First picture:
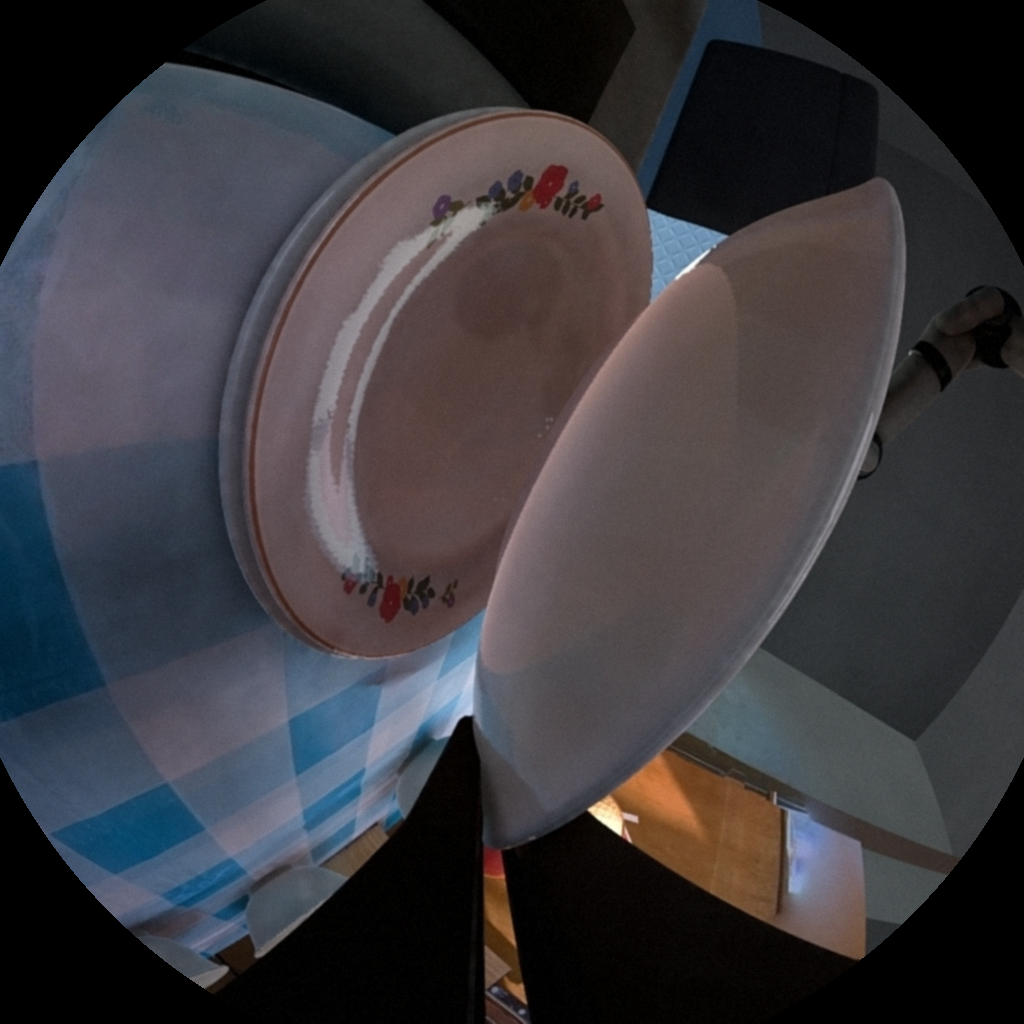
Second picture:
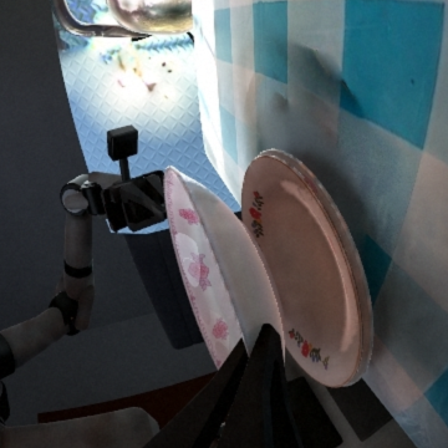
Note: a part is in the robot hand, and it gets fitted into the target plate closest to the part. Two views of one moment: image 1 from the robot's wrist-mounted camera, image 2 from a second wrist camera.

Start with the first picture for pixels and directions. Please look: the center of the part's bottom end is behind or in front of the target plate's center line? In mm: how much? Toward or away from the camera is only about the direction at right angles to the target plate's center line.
behind, 1.5 mm

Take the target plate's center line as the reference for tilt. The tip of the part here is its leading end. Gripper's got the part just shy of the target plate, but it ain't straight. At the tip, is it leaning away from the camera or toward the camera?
Away

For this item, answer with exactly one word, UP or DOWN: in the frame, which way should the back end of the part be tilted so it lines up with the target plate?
UP

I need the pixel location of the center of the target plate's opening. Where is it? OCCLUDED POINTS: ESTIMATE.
(531, 430)

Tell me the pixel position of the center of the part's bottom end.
(614, 469)

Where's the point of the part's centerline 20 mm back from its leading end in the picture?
(674, 505)

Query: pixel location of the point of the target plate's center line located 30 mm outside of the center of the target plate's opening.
(618, 474)

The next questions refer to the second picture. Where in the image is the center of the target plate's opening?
(286, 274)

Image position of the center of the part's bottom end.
(248, 286)

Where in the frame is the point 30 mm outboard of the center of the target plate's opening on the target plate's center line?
(247, 288)

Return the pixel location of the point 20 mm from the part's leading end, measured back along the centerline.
(221, 295)

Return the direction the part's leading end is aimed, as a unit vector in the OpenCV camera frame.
[0.89, -0.25, 0.38]

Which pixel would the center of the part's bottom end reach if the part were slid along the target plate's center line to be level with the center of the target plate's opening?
(285, 273)

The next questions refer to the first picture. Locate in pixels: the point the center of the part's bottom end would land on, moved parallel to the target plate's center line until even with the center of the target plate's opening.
(533, 429)

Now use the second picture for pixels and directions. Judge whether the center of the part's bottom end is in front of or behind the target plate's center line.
behind

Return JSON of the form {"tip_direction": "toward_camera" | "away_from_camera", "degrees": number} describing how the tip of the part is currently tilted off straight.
{"tip_direction": "away_from_camera", "degrees": 4}

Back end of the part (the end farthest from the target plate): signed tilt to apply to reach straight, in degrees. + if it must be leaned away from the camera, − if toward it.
4°
